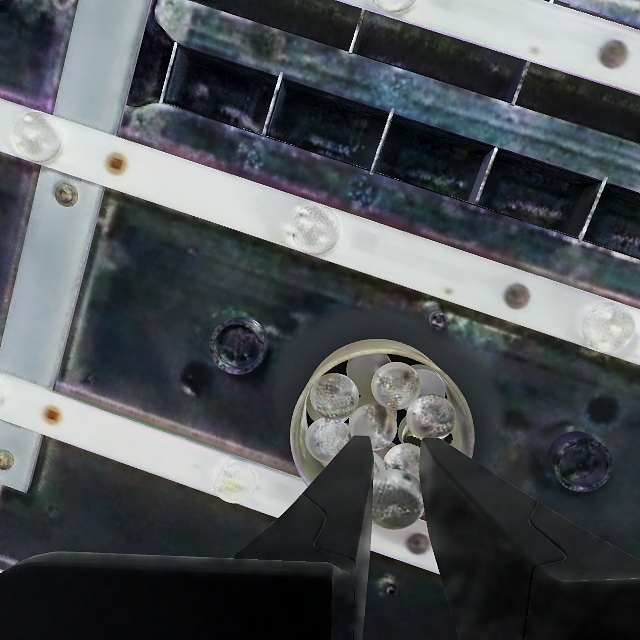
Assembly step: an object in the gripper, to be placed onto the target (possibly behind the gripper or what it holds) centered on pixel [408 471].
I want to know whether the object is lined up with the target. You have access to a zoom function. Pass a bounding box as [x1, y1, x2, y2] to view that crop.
[280, 320, 520, 560]
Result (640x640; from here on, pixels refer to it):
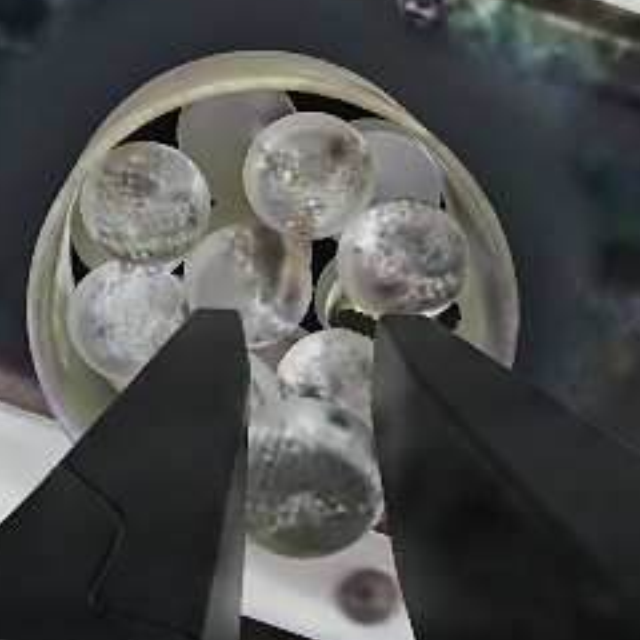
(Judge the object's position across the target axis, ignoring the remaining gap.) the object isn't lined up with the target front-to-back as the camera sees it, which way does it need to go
back, away from the camera
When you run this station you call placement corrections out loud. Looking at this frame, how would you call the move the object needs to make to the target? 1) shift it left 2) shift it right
2
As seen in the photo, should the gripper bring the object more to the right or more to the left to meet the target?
It should bring it more to the right.
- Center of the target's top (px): (341, 403)
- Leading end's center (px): (300, 472)
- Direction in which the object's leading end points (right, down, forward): [0.07, -0.22, 0.97]
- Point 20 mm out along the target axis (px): (364, 493)
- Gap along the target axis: 34.6 mm
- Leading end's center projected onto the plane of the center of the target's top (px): (275, 321)
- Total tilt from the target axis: 5°
